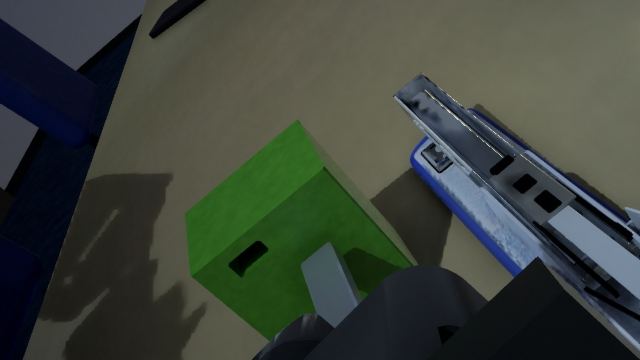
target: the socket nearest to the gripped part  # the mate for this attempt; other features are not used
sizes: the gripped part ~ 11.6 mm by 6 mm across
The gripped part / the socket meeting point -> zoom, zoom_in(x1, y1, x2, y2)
zoom_in(180, 80, 460, 360)
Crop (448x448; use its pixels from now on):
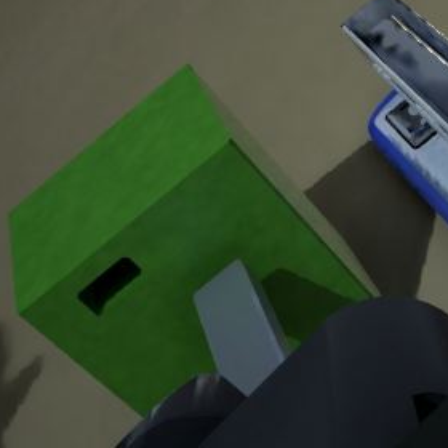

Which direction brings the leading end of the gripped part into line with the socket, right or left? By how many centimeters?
left, 1.97 cm

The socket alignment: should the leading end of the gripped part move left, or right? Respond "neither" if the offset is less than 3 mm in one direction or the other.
left

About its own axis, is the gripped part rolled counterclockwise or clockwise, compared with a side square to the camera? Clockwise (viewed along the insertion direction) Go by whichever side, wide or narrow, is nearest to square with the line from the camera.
counterclockwise

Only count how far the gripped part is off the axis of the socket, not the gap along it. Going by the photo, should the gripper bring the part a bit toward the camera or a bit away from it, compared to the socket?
A bit toward the camera, 5.0 mm.

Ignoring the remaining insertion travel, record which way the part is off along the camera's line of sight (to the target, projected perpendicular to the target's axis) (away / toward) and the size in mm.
Away, 5.0 mm

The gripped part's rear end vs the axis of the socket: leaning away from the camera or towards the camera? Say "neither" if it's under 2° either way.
neither
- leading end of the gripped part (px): x=224, y=286
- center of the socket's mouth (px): x=111, y=286
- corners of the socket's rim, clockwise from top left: x=74, y=295, x=125, y=254, x=148, y=276, x=98, y=316
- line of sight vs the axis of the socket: 33°
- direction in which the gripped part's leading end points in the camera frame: [-0.22, -0.44, 0.87]
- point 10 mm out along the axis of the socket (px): x=119, y=316
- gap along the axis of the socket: 0.47 cm
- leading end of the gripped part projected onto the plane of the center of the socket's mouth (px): x=218, y=272
